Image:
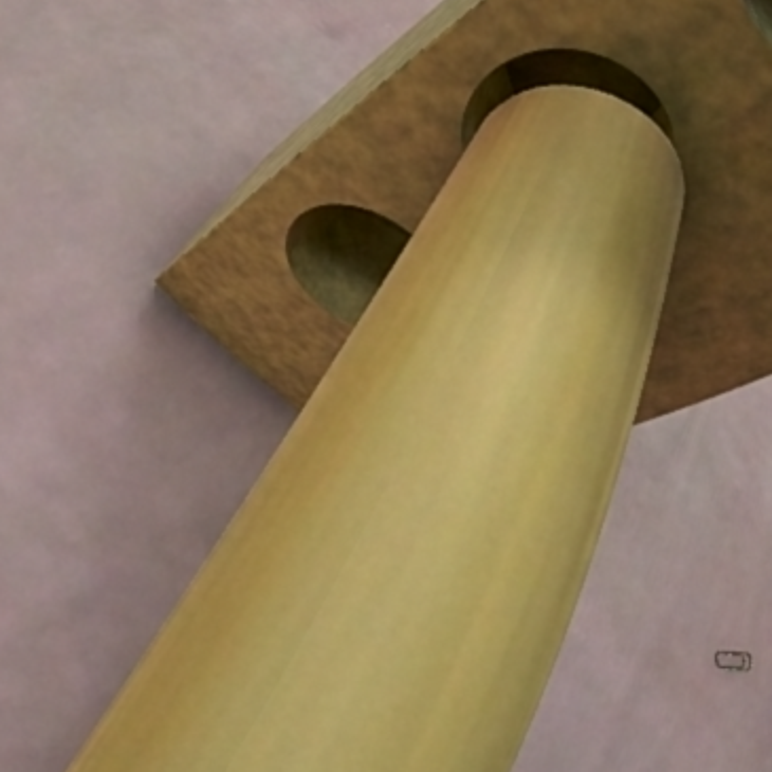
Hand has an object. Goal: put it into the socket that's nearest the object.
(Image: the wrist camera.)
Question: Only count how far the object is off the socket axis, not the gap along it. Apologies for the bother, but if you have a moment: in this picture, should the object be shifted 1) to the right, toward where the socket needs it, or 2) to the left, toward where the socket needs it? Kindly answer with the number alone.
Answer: 2
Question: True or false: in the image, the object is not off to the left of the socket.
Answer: True
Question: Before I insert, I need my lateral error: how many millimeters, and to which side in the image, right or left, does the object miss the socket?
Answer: 2.2 mm, right
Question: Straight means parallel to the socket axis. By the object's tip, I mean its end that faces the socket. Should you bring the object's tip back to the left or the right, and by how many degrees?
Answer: The left, 5°
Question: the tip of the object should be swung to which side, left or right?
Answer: left
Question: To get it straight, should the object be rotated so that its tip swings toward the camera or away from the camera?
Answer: Away from the camera
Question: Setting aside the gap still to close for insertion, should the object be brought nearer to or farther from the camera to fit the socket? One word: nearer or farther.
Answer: nearer
